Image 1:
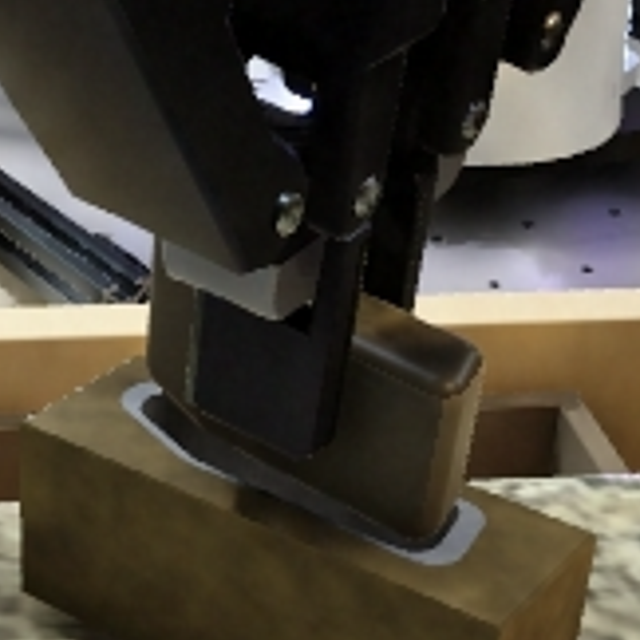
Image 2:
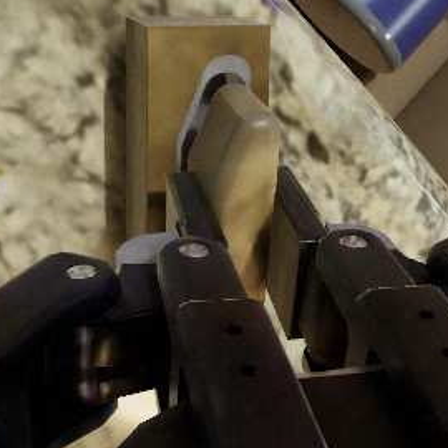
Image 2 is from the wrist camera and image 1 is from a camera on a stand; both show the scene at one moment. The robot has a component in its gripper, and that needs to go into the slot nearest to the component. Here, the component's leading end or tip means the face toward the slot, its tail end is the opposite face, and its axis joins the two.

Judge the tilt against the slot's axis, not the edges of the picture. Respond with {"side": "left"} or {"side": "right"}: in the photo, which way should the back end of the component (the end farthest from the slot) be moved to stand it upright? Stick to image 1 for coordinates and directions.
{"side": "left"}
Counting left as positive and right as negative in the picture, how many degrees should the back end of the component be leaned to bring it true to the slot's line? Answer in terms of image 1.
2.7°
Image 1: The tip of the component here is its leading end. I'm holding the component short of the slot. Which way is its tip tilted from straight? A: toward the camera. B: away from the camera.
B
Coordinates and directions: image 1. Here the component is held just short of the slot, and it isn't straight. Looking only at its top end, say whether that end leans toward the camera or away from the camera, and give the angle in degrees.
Toward the camera, 6.5°
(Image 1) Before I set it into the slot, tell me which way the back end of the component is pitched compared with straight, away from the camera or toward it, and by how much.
Toward the camera by 6.5°
